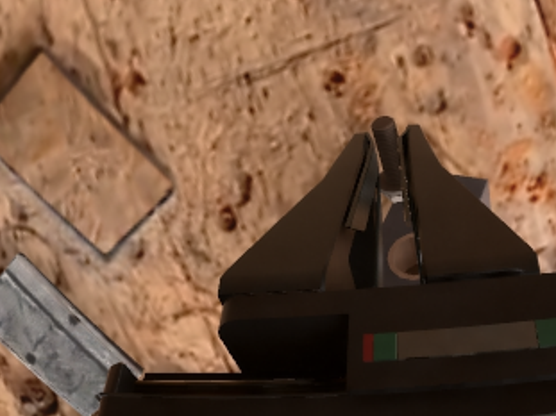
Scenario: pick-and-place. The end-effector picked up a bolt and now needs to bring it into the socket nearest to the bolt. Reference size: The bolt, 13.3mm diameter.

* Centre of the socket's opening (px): [416, 255]
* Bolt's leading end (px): [401, 193]
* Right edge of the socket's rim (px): [440, 249]
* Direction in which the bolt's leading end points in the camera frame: [0.20, 0.76, 0.61]
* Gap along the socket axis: 31 mm
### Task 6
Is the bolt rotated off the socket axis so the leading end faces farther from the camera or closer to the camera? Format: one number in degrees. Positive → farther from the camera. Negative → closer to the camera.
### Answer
-8
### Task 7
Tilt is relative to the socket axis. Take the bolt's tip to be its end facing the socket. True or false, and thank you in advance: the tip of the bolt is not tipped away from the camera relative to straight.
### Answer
True
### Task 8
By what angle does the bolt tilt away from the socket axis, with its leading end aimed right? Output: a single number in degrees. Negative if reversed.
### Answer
0
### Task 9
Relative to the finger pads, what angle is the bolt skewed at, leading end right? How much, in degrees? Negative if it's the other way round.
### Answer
+5
